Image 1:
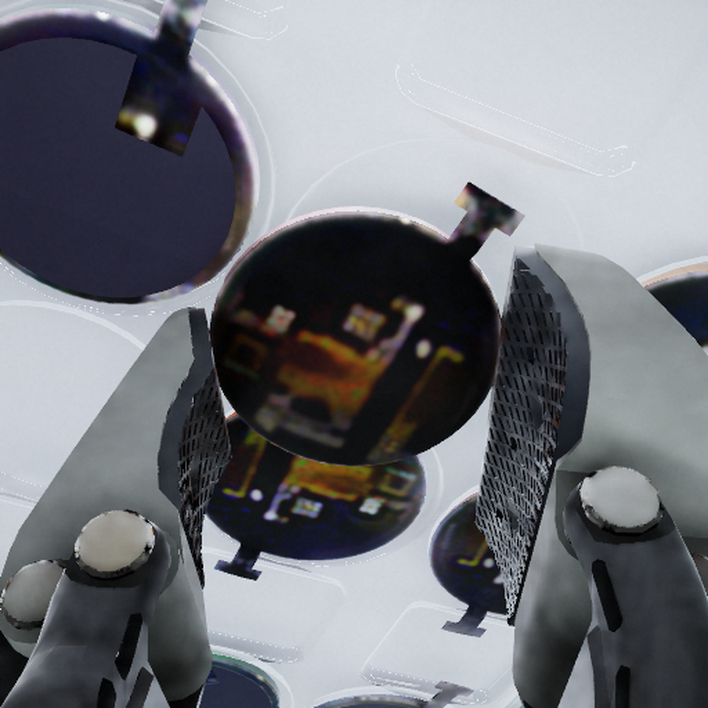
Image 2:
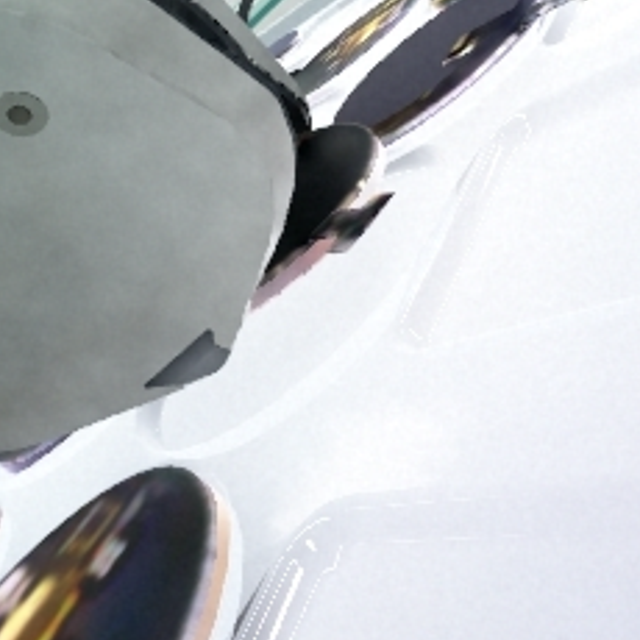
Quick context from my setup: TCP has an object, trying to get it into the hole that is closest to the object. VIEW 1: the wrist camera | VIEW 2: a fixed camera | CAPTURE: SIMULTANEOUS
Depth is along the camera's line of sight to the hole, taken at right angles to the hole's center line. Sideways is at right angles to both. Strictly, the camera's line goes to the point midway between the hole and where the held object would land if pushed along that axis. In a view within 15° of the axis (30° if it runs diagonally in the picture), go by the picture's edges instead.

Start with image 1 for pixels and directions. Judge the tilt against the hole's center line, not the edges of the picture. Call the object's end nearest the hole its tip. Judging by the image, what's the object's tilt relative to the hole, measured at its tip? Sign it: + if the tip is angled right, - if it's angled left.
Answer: -1.5°
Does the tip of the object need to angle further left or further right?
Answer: Further right
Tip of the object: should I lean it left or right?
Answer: Right.
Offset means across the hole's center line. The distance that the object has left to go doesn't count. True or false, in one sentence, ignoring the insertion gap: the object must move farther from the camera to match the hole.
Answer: False, it must not move farther from the camera.
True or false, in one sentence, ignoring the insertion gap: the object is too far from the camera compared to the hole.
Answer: True, it is too far from the camera.
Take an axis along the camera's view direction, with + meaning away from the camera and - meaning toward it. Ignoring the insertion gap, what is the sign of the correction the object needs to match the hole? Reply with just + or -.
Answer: -
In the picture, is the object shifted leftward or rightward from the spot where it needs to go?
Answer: It's shifted leftward.
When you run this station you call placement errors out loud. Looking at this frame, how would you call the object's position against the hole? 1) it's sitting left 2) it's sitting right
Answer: 1
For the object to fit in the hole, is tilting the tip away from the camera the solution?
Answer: No
